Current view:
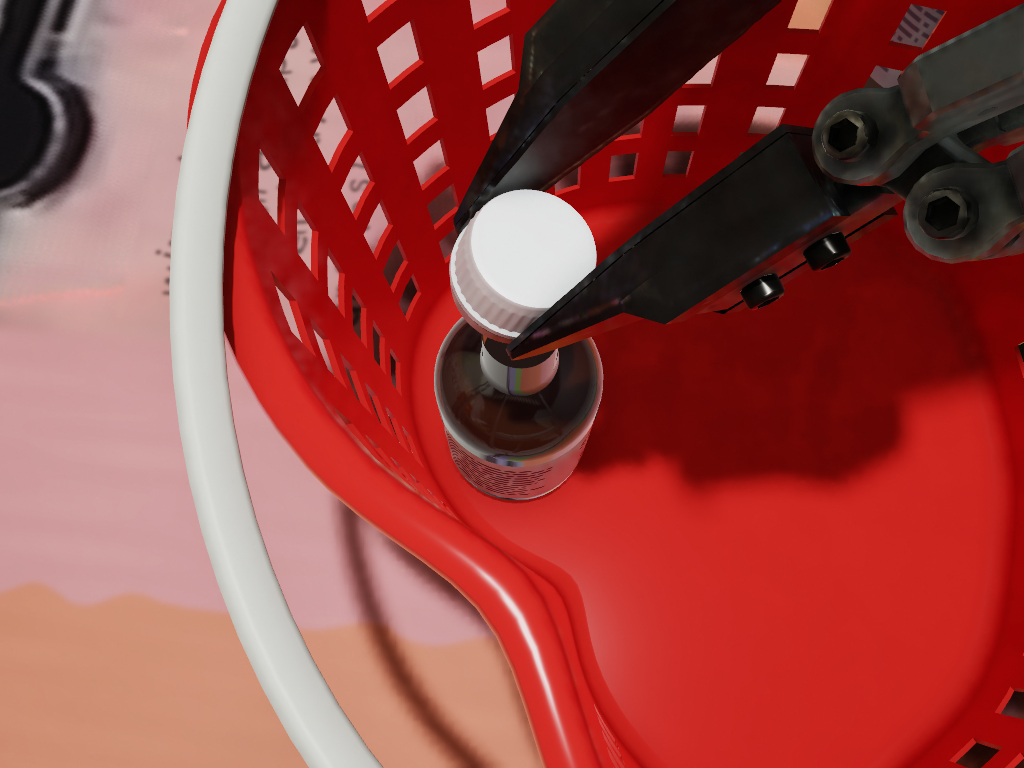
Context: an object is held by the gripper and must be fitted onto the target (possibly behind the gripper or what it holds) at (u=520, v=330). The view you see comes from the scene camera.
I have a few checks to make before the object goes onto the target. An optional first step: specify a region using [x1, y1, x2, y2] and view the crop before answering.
[380, 190, 640, 450]
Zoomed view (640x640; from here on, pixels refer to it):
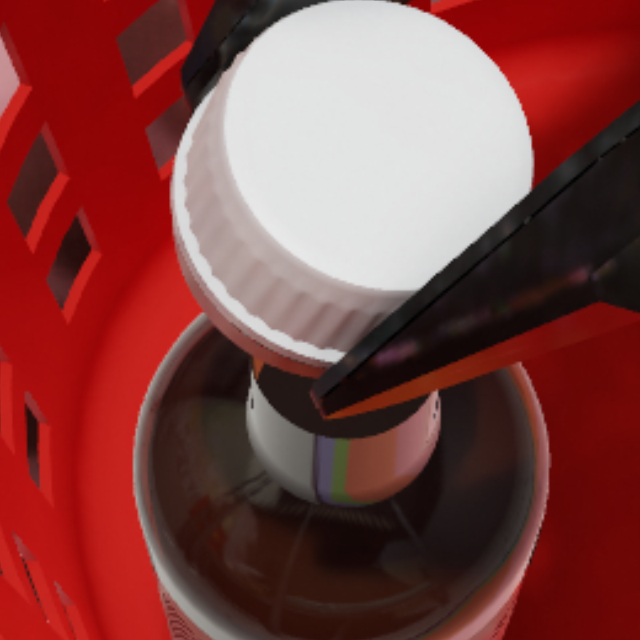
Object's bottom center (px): (322, 237)
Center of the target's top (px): (346, 345)
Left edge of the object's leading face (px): (169, 217)
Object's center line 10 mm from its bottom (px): (360, 176)
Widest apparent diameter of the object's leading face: 311 px
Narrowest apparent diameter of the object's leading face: 274 px
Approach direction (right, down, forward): [-0.01, 0.29, 0.96]
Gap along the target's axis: 12 mm
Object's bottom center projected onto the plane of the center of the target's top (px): (321, 299)
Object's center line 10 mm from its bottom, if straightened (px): (323, 176)
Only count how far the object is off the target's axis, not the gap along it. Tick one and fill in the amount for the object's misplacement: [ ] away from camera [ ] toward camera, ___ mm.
Away from camera, 4 mm
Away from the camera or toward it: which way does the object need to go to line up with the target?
toward
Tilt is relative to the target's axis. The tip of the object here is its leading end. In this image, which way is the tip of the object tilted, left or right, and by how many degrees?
Left, 14 degrees
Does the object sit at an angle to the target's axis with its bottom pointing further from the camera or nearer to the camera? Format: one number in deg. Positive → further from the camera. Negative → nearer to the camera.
-1
